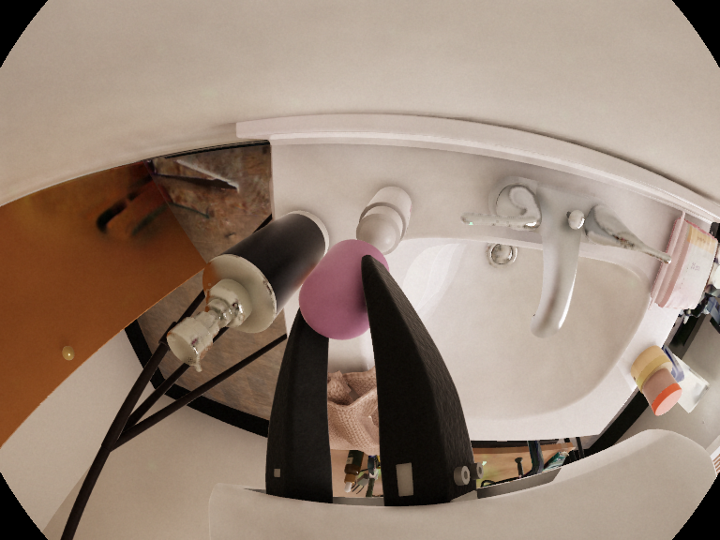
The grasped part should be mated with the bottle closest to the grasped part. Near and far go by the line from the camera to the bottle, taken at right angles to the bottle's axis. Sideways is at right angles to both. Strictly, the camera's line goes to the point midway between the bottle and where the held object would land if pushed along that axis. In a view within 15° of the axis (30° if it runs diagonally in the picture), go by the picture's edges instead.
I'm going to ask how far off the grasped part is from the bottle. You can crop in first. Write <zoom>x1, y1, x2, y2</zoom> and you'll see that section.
<zoom>280, 230, 410, 360</zoom>
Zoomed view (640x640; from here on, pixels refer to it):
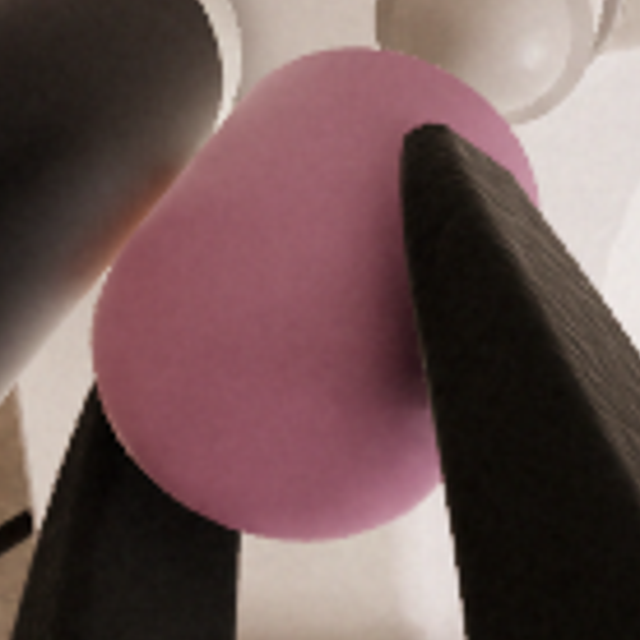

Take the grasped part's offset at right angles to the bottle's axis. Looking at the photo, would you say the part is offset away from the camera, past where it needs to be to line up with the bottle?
Yes

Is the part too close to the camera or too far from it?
Too far

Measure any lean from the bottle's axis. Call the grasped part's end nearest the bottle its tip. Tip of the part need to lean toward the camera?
No

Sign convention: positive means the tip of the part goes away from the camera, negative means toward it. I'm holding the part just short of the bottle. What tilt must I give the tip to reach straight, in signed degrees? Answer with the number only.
5

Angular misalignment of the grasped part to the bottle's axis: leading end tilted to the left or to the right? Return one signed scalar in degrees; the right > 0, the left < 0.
1

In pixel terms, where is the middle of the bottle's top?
(469, 54)

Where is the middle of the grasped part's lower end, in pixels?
(375, 200)

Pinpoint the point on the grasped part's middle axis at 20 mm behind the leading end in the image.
(321, 297)

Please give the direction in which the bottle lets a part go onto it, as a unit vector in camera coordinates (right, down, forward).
[0.20, -0.42, 0.88]

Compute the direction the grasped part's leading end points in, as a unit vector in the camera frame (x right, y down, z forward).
[0.25, -0.47, 0.84]

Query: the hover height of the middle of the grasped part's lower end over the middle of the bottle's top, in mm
34

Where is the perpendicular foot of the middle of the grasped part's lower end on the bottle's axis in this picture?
(420, 157)

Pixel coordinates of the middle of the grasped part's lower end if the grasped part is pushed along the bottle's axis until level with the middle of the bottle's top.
(431, 91)
